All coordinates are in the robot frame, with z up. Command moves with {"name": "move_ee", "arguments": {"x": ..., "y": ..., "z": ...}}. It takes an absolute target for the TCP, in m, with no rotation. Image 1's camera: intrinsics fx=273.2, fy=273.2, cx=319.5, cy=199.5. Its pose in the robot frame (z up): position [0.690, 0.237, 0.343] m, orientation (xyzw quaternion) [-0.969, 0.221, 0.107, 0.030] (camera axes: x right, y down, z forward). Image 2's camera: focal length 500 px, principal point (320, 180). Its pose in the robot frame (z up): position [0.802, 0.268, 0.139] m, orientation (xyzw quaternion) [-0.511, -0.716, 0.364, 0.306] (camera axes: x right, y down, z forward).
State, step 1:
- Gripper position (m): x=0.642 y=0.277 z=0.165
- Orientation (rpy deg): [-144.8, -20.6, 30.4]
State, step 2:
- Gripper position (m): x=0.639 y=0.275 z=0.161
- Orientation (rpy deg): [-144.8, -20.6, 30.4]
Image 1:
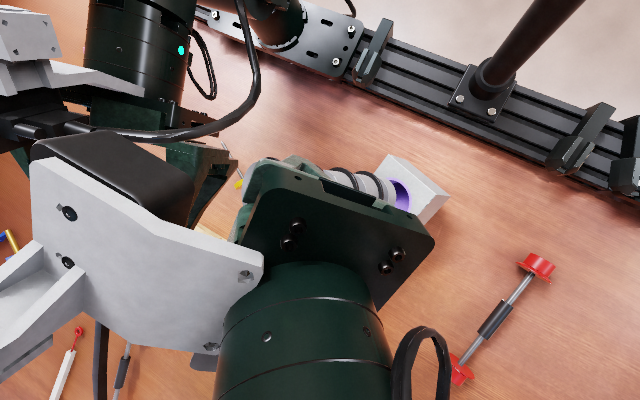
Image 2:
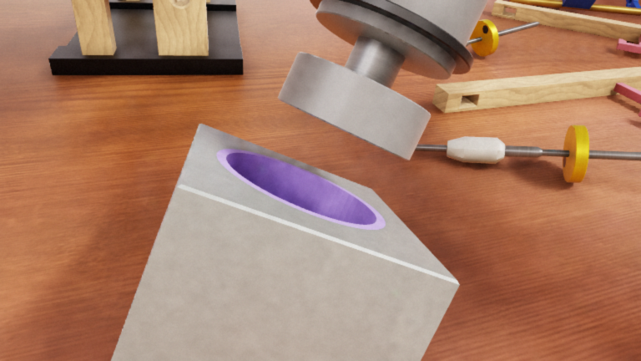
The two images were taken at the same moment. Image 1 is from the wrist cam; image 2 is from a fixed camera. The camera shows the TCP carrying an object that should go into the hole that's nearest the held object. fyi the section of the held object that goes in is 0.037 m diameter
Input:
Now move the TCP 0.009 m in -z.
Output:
{"name": "move_ee", "arguments": {"x": 0.639, "y": 0.275, "z": 0.152}}
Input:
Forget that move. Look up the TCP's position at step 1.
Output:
x=0.642 y=0.277 z=0.165
